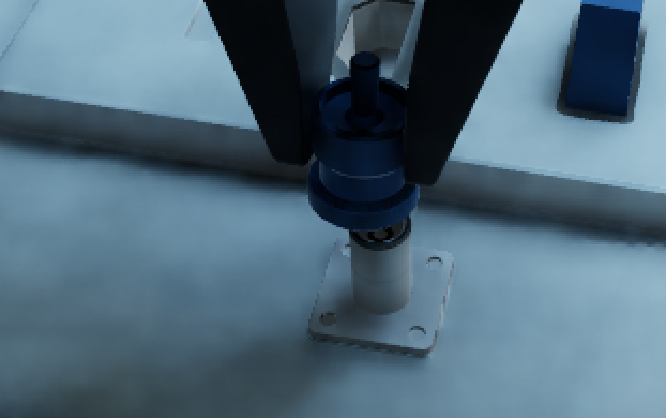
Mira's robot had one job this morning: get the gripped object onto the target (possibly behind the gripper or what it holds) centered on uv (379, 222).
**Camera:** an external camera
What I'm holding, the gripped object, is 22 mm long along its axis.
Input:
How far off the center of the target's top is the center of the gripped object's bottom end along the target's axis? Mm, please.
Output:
1.9 mm
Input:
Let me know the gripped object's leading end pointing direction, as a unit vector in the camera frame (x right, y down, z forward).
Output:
[-0.10, 0.76, 0.64]
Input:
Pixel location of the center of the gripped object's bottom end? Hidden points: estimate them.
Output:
(363, 195)
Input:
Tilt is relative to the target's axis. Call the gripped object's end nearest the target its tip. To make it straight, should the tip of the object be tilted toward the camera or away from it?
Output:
The tip should be tilted 7° away from the camera.
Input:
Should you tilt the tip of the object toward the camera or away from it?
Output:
away
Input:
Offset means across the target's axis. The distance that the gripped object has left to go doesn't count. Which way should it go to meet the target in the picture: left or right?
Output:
Right
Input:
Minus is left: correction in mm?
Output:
2.0 mm
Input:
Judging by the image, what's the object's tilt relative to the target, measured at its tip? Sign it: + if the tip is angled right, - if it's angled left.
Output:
-3°
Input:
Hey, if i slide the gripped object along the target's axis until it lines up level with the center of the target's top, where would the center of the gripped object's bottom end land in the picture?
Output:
(363, 204)
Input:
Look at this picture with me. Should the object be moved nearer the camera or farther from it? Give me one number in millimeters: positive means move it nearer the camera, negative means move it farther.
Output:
+3.3 mm
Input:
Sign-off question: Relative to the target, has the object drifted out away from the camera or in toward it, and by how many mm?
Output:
Out away from the camera, 3.3 mm
